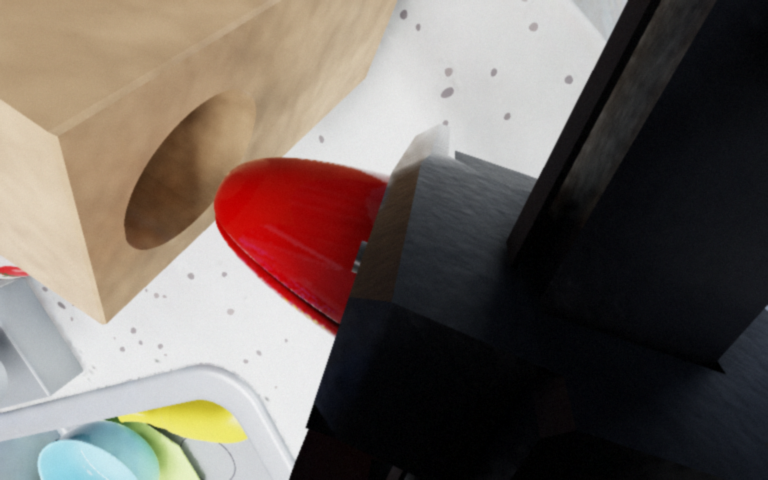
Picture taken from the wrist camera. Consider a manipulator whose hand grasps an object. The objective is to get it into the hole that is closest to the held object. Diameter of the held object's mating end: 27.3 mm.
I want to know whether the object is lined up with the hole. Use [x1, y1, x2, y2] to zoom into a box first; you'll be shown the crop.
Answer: [80, 0, 440, 360]
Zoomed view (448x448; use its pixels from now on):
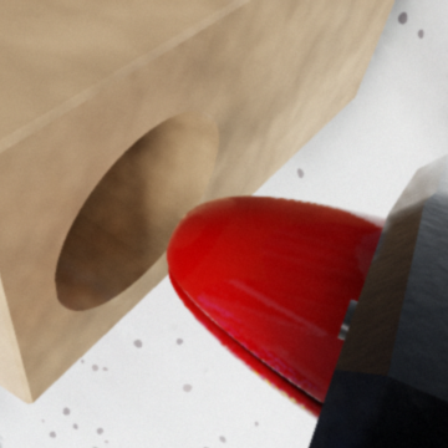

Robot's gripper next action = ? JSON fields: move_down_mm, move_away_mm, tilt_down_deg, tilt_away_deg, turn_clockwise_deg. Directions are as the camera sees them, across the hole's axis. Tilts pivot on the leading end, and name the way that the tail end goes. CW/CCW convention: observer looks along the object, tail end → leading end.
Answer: {"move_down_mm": 0.2, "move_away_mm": 0.4, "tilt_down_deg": 9, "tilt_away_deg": 6, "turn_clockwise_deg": 0}

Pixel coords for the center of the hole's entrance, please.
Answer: [145, 214]

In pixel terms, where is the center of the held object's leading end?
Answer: [180, 236]

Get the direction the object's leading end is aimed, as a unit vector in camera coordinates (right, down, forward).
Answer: [-0.90, -0.42, 0.10]

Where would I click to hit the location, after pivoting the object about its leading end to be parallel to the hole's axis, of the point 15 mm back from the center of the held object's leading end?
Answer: [276, 301]

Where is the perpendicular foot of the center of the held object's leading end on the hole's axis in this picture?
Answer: [180, 238]

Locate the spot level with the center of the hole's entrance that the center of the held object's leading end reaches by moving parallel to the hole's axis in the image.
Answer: [145, 212]
